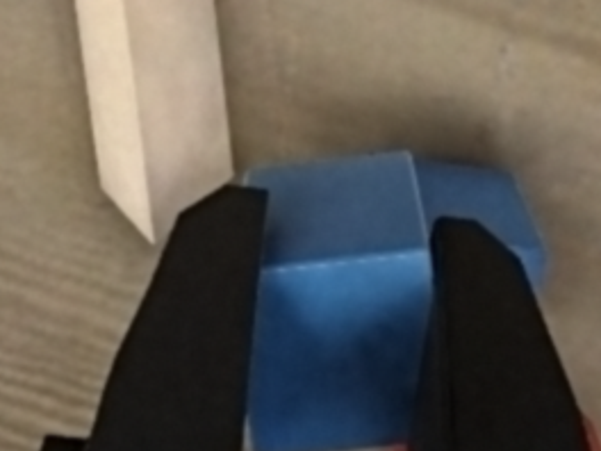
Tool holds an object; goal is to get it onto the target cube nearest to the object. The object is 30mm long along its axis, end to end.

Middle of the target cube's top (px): (447, 320)
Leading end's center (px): (337, 238)
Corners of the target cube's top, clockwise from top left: (376, 227), (549, 251), (515, 409), (348, 388)
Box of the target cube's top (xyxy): [348, 227, 549, 409]
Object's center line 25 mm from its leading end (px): (339, 335)
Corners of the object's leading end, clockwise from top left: (244, 167), (410, 148), (428, 307), (267, 325)

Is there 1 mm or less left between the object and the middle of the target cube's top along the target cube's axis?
Yes
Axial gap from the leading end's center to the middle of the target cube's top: 0.8 mm
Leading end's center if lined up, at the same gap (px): (448, 323)
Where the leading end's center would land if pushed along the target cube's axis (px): (337, 235)

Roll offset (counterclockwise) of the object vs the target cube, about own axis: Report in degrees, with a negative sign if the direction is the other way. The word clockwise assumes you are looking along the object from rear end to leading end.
+16

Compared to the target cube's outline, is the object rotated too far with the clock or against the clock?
against

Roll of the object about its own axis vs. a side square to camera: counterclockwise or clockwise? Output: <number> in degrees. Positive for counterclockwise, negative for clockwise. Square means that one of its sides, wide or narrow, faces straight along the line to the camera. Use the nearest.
+6

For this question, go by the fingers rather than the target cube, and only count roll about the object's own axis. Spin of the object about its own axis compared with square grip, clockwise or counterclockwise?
Counterclockwise

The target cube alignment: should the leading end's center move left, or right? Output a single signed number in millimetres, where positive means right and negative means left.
+16.3

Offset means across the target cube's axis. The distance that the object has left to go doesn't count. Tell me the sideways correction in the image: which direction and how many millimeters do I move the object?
Right, 16.3 mm

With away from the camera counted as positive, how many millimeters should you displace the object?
18.0 mm

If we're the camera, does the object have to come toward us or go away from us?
away from us
